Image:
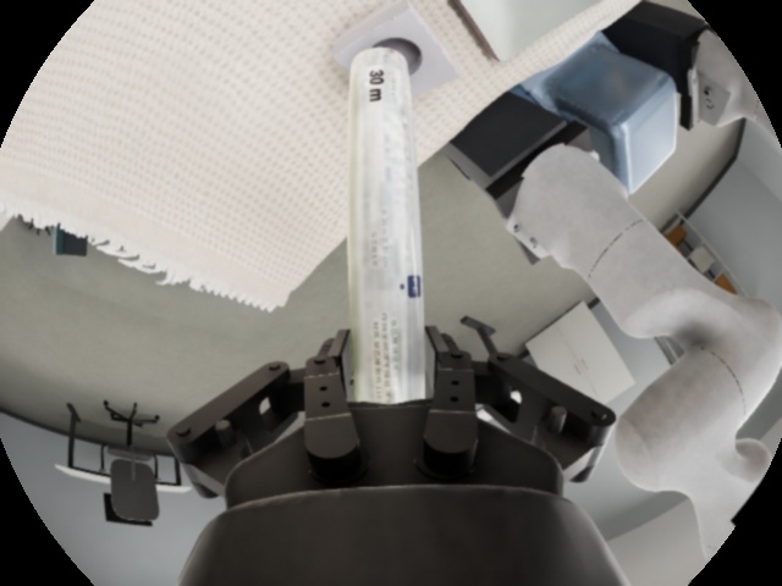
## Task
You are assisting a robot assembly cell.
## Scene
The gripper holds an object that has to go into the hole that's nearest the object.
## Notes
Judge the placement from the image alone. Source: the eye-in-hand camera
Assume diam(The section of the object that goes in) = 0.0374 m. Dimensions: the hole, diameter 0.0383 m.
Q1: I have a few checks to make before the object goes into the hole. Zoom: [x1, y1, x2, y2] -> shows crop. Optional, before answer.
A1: [230, 10, 490, 270]
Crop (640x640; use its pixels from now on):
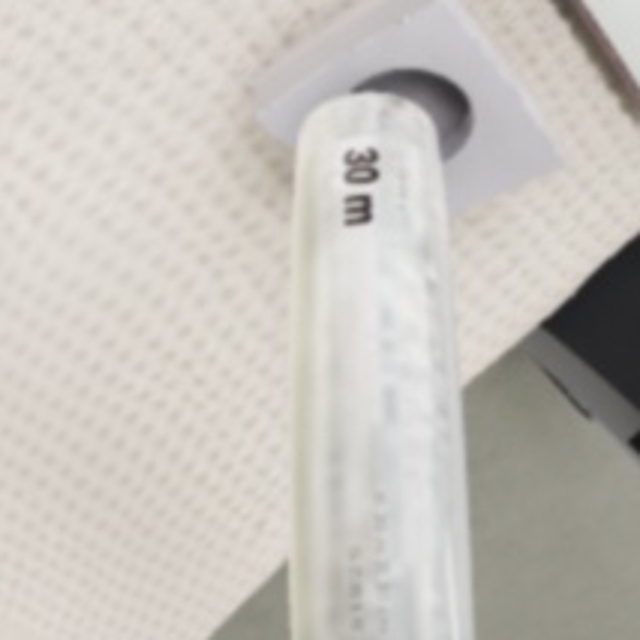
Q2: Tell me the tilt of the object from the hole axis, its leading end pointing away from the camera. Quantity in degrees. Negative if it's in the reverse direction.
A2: -12
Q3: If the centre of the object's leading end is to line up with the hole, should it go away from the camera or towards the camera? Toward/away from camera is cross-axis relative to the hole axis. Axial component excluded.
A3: away
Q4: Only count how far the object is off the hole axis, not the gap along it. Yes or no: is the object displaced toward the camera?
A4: Yes
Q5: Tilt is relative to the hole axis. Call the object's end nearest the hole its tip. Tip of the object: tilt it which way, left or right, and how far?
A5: 2° to the left
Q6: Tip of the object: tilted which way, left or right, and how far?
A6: 2° to the right
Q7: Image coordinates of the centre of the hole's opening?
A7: [405, 122]
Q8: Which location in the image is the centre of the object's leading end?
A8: [367, 136]
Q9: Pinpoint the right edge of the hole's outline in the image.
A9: [474, 119]
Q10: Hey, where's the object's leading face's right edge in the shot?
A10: [436, 132]
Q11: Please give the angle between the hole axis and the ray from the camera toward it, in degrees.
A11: 33 deg
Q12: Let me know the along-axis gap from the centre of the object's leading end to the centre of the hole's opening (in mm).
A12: 11 mm
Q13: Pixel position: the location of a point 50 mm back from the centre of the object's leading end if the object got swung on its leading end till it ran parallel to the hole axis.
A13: [373, 250]
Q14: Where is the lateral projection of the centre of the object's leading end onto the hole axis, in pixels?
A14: [408, 141]
